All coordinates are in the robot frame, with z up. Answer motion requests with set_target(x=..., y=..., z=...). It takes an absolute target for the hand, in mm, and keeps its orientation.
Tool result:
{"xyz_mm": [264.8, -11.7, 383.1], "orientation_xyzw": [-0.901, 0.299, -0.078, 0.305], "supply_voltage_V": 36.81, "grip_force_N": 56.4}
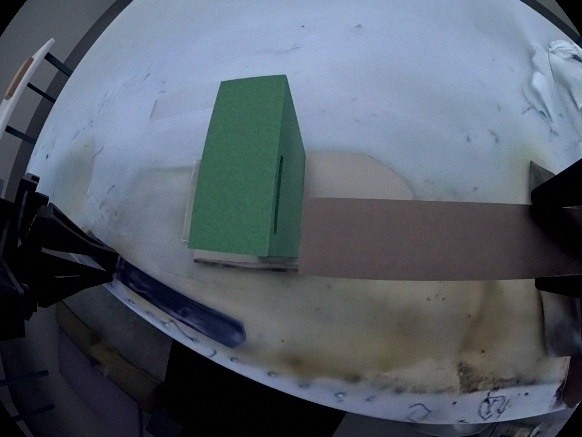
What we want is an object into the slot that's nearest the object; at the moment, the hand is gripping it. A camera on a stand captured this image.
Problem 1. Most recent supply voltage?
36.81 V

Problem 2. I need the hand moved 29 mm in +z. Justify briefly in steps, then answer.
Now at [264.8, -11.7, 383.1]
Move by [0.0, 0.0, 29.0]
x: 264.8 + 0.0 = 264.8
y: -11.7 + 0.0 = -11.7
z: 383.1 + 29.0 = 412.1
Answer: set_target(x=264.8, y=-11.7, z=412.1)
